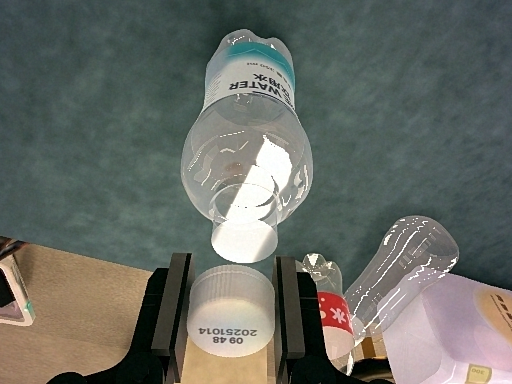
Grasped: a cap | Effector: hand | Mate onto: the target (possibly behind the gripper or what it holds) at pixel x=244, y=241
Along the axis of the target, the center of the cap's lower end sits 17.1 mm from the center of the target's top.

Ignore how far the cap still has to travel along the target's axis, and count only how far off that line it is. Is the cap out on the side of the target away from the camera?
Yes
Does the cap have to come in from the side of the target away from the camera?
Yes
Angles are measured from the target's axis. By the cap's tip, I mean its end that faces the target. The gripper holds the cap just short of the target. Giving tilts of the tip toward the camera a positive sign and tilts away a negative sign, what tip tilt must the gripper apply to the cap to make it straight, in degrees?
+9.1°
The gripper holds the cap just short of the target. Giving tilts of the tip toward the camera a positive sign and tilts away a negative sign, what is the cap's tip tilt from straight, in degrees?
-9.1°
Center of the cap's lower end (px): (232, 296)
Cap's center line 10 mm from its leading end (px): (231, 318)
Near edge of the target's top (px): (245, 217)
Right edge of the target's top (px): (277, 242)
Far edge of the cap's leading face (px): (231, 325)
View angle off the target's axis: 47.1 degrees
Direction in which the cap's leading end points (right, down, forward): [-0.01, -0.51, 0.86]
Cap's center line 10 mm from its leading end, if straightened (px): (231, 321)
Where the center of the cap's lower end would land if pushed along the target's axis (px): (234, 259)
